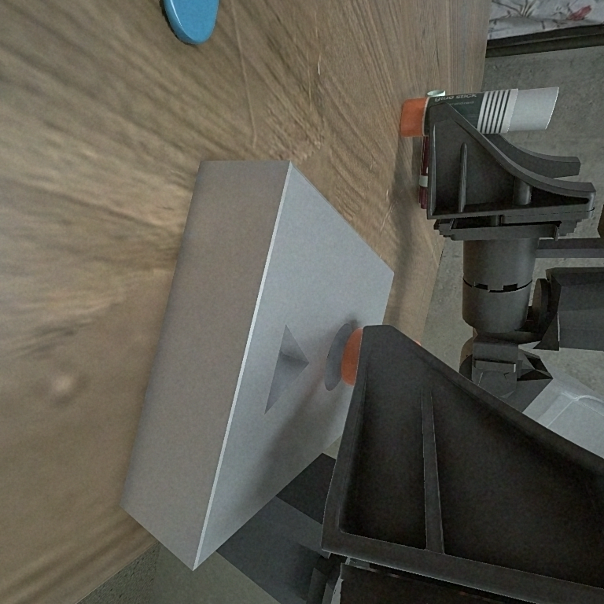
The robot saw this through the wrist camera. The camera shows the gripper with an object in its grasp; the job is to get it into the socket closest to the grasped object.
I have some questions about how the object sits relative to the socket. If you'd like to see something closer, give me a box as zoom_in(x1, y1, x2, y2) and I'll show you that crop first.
zoom_in(290, 290, 410, 410)
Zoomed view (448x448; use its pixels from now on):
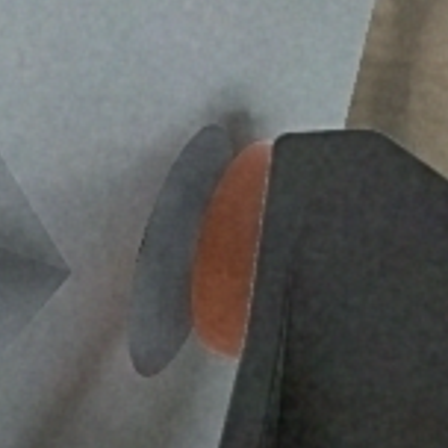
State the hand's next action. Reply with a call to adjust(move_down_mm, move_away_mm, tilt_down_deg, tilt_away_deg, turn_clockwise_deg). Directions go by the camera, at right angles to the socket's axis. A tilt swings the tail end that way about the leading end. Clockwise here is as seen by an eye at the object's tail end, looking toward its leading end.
adjust(2.6, -8.4, 1, 8, 0)
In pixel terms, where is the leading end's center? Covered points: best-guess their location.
(243, 246)
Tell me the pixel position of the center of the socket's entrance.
(185, 249)
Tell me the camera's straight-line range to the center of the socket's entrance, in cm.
13.7 cm
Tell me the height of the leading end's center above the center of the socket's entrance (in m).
0.0045 m
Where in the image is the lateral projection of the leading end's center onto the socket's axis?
(220, 261)
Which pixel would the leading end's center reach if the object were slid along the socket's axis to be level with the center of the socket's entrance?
(210, 235)
